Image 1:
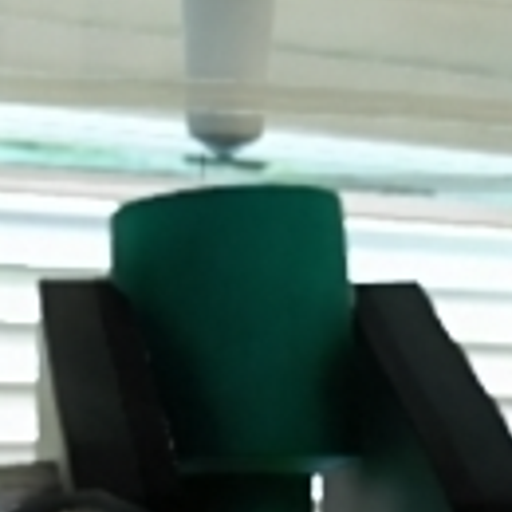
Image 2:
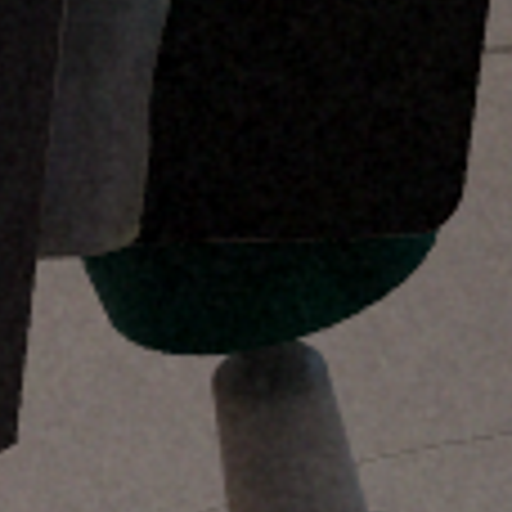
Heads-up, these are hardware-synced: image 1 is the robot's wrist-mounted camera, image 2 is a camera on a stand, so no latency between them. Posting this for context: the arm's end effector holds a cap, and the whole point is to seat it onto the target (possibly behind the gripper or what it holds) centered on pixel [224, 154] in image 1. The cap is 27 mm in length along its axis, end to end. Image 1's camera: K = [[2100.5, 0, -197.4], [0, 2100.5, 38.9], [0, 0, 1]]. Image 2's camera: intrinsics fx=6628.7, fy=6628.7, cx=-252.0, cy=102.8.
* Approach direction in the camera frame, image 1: [0.05, -0.99, 0.11]
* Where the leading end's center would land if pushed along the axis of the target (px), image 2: (287, 328)
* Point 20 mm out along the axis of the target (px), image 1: (217, 413)
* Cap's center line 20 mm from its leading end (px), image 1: (238, 459)
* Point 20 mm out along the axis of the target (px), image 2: (194, 4)

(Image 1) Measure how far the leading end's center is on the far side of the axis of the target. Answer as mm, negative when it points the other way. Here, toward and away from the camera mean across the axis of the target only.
1.9

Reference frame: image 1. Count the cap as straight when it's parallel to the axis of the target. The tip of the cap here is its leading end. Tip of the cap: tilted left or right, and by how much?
Left by 4.6°

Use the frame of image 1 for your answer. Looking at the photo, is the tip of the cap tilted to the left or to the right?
To the left.
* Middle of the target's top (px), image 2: (263, 346)
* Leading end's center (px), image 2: (275, 268)
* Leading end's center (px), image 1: (223, 201)
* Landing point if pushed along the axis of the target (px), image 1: (224, 155)

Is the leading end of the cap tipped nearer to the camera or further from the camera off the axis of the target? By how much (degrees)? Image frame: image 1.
Further, 8.3°

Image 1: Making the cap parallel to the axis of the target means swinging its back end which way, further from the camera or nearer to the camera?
Further

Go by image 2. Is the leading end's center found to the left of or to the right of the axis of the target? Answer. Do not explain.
Right

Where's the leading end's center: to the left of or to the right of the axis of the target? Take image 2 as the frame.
Right
